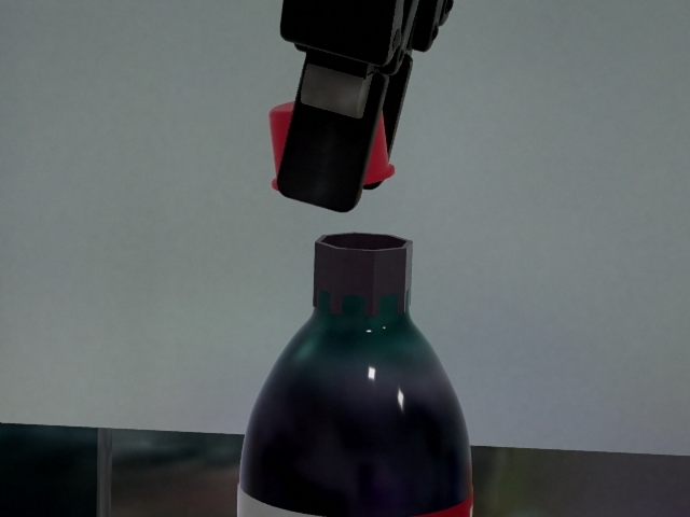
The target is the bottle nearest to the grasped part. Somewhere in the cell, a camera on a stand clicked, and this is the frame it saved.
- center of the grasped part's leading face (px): [333, 180]
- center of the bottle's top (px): [364, 240]
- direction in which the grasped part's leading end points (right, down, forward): [0.12, 0.98, 0.19]
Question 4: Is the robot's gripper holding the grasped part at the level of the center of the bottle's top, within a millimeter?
no
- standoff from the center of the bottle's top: 14 mm
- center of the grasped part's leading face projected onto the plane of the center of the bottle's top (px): [331, 231]
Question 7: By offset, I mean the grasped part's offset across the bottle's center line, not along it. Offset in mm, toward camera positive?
-11 mm
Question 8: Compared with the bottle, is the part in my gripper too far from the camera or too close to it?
It's too far from the camera.
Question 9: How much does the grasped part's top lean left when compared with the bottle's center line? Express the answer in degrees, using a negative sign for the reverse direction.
9
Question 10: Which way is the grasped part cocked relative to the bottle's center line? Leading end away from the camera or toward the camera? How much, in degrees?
toward, 1°
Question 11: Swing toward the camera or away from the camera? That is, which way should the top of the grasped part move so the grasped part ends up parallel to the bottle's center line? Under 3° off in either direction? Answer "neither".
neither
